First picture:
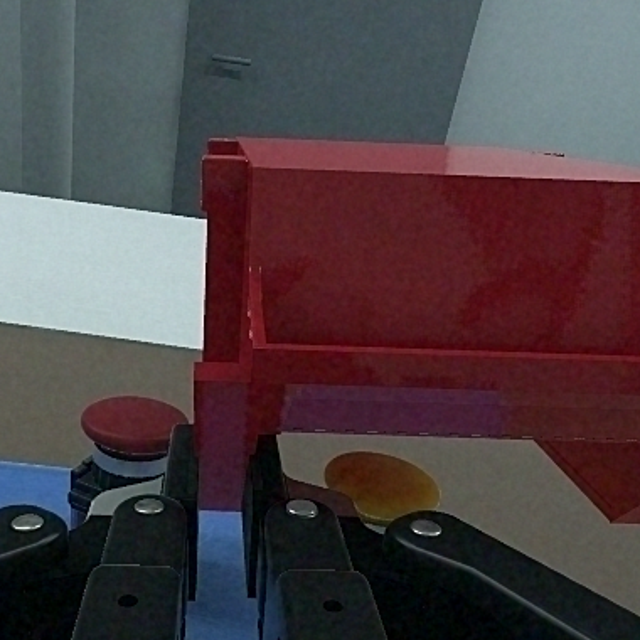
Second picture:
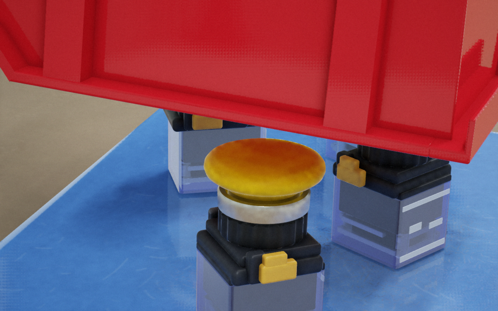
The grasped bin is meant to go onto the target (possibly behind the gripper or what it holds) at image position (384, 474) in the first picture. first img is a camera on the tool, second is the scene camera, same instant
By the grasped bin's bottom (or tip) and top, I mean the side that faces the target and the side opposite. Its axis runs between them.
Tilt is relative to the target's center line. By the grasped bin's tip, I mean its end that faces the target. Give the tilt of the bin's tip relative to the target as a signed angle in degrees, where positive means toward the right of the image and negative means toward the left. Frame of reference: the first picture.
+6°
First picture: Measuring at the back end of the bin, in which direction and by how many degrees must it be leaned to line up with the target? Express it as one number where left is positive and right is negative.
-6°
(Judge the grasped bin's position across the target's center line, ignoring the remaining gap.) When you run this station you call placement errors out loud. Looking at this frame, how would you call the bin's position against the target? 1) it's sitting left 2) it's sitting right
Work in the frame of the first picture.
1
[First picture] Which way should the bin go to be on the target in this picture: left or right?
right
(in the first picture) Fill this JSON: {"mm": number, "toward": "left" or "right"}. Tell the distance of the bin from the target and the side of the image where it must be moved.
{"mm": 9.7, "toward": "right"}
